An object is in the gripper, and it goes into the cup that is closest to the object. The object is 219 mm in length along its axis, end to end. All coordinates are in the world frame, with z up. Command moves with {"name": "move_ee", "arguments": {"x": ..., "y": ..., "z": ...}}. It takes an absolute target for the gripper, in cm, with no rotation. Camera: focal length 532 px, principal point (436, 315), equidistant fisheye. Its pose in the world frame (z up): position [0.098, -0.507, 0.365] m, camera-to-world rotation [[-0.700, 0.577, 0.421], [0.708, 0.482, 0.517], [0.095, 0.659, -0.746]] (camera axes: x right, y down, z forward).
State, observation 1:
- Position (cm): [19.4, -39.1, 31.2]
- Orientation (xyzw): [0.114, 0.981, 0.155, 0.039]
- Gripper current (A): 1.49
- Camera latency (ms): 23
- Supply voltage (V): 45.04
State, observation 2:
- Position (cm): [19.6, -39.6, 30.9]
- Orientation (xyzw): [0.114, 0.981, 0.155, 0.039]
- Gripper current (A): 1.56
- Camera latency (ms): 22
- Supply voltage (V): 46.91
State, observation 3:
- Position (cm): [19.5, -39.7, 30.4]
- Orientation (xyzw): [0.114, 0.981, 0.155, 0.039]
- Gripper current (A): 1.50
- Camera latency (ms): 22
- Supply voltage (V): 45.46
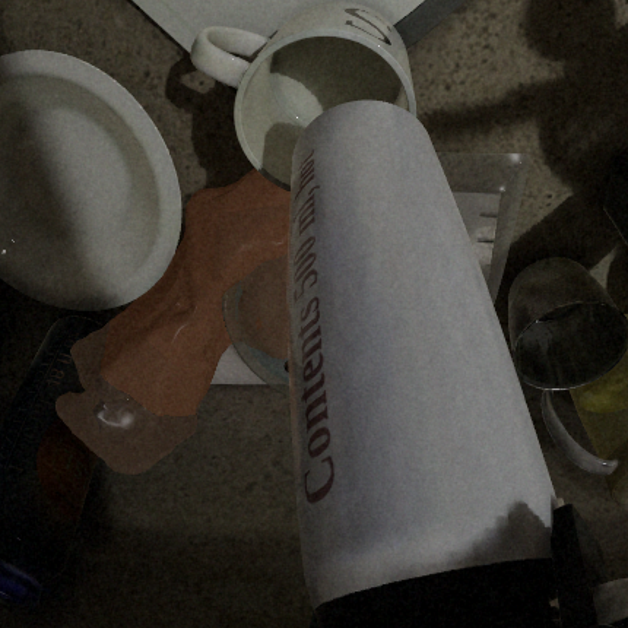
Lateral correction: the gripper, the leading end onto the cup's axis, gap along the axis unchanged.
{"name": "move_ee", "arguments": {"x": 19.5, "y": -42.4, "z": 30.4}}

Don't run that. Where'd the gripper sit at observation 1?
[19.4, -39.1, 31.2]

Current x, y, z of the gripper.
[19.5, -39.7, 30.4]
